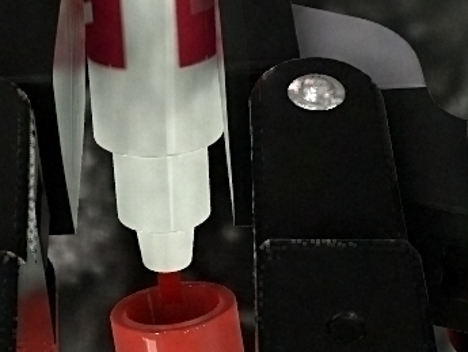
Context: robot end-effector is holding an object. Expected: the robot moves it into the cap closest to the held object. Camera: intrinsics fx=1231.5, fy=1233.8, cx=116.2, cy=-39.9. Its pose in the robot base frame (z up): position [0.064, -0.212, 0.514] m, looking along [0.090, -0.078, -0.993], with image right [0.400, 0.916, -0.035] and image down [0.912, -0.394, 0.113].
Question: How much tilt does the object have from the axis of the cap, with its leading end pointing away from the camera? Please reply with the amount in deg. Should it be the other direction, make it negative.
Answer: 7.4
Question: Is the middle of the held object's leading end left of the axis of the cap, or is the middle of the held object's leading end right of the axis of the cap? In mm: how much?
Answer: 0 mm
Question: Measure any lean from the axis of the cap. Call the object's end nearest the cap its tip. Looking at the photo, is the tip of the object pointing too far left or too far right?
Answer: It's pointing too far left.
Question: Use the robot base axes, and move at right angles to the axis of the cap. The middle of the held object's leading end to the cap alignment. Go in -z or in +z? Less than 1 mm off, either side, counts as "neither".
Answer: -z
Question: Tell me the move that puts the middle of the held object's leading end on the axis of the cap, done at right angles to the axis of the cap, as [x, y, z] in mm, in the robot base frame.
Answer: [0.0, 0.1, -1.6]
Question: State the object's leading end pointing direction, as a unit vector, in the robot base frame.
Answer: [0.94, -0.33, -0.12]
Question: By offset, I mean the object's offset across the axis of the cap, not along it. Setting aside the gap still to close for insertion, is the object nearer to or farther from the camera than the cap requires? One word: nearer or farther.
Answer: nearer
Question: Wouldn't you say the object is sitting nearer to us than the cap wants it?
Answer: Yes
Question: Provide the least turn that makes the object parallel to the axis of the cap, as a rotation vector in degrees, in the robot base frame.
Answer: [-2, -7, 5]
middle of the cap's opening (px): (172, 305)
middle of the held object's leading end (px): (170, 299)
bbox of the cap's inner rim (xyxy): [125, 286, 219, 325]
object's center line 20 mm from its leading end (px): (161, 158)
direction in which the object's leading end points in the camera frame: [0.07, 0.97, 0.22]
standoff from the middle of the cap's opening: 1 mm
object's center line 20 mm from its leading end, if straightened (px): (147, 153)
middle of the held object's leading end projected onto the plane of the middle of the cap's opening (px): (172, 309)
